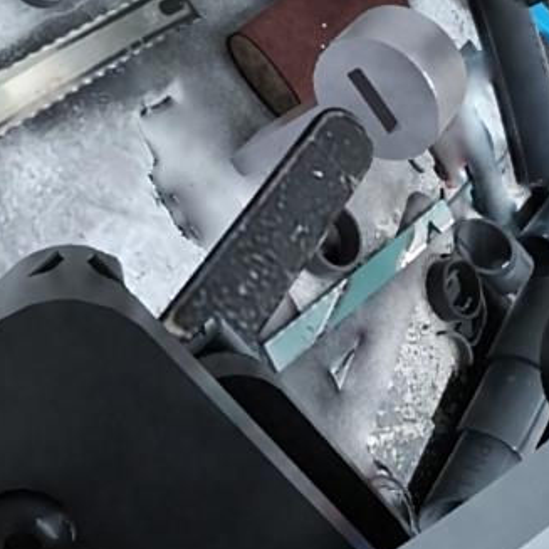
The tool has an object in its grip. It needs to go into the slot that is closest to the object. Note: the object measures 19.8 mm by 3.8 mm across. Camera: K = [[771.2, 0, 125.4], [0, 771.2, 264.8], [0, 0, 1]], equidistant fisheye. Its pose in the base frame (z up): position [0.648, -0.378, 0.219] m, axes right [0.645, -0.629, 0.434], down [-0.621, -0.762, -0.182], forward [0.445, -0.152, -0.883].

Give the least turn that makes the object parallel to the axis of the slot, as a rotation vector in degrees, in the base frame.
[0, -2, -5]
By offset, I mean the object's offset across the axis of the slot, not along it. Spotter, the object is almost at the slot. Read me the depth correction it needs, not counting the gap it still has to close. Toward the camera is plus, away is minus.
-4.1 mm
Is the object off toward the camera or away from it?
toward
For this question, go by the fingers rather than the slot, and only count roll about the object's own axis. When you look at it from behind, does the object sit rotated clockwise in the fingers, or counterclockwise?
counterclockwise
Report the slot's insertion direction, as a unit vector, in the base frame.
[1.00, 0.00, 0.00]
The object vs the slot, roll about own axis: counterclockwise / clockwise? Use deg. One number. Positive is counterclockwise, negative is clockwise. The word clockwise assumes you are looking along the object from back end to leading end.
6
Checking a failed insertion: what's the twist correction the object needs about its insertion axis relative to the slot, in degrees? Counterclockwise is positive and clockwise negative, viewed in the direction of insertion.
-6°
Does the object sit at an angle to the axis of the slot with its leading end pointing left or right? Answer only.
Left
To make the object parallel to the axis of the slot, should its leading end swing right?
Yes
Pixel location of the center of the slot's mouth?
[374, 101]
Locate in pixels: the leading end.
[356, 122]
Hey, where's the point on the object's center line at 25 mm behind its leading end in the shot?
[316, 178]
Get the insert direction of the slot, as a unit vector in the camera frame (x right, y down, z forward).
[0.64, -0.62, 0.44]
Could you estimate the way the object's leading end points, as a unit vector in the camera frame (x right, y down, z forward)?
[0.58, -0.68, 0.46]
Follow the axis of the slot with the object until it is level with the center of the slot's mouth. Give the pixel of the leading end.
[381, 93]
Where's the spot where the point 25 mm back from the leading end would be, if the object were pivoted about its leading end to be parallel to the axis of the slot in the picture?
[309, 173]
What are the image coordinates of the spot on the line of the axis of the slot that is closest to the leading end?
[348, 129]
